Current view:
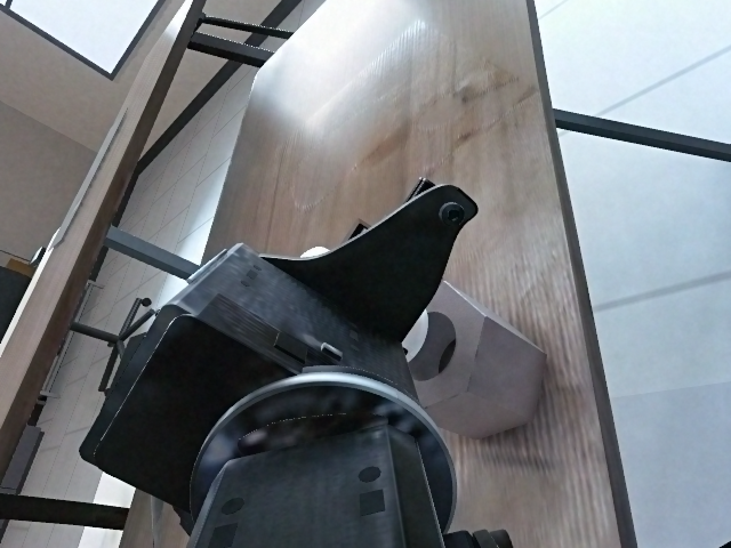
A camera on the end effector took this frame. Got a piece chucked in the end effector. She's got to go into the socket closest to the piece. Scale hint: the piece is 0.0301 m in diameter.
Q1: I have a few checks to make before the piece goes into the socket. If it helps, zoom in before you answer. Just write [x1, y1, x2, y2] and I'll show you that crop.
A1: [350, 250, 500, 400]
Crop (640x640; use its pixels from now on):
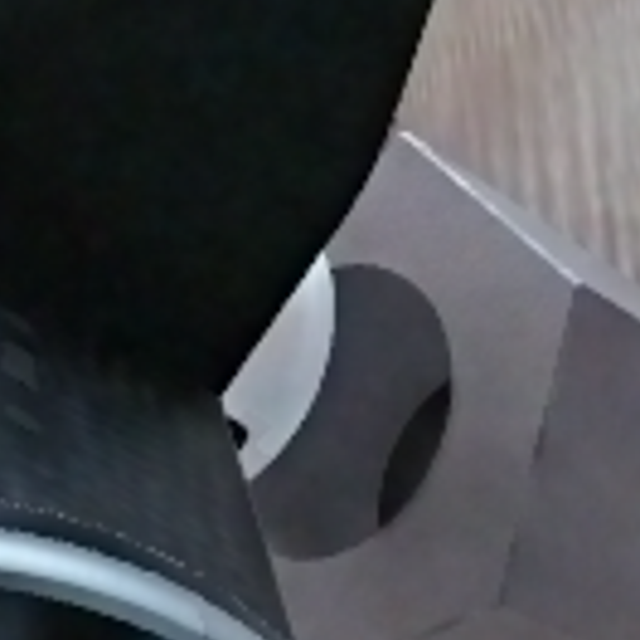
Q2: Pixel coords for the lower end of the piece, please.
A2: [211, 349]
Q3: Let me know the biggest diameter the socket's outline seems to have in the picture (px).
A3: 308
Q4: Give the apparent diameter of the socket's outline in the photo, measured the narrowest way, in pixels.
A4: 225
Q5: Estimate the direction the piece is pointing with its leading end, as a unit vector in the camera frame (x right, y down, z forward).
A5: [0.71, 0.39, 0.59]
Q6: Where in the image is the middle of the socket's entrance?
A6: [325, 408]
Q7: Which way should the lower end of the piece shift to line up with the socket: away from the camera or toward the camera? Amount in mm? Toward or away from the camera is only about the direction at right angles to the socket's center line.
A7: 2.3 mm away
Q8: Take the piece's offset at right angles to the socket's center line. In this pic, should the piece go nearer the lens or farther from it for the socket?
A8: Farther
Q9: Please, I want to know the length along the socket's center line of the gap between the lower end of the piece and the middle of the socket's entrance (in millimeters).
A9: 19.9
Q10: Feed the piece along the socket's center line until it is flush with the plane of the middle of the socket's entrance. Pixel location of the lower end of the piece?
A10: [341, 415]
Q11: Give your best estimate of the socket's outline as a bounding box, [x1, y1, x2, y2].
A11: [210, 264, 452, 560]
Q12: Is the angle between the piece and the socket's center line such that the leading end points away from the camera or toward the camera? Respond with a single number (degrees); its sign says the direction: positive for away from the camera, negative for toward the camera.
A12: 0
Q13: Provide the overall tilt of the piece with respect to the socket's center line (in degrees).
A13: 1
